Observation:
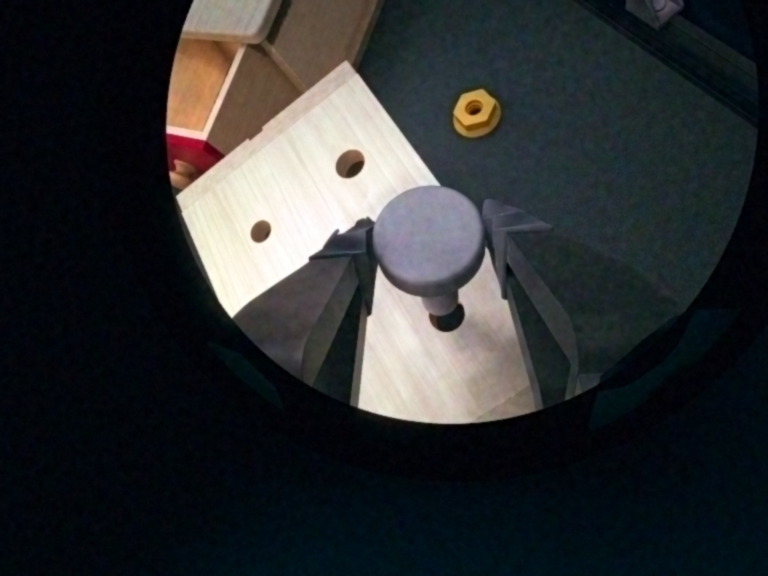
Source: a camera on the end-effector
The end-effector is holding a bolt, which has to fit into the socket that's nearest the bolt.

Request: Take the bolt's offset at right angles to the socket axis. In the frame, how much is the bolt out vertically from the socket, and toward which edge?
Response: 2 mm, toward the top edge

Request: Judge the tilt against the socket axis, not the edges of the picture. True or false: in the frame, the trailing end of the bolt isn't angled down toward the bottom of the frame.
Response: True

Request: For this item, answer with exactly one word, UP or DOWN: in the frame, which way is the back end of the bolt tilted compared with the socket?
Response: UP

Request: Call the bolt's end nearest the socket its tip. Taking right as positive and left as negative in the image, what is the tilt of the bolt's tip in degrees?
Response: -11°

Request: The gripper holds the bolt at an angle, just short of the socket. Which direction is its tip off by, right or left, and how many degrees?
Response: Left, 11 degrees

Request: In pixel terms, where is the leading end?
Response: (440, 298)

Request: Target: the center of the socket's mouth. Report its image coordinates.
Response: (446, 314)

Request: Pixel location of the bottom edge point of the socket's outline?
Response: (447, 332)

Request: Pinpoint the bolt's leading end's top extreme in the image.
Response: (439, 281)

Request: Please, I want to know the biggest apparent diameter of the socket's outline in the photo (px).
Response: 36

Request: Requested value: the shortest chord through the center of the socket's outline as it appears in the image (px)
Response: 35

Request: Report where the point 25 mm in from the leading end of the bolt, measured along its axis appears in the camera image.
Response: (435, 273)

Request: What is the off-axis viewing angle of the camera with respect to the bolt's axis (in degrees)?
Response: 21

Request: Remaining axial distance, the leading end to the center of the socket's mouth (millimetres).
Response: 19 mm

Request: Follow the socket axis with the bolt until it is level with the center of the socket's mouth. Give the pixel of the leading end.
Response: (451, 309)

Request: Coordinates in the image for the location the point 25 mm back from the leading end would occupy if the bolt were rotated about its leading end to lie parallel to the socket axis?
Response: (422, 281)
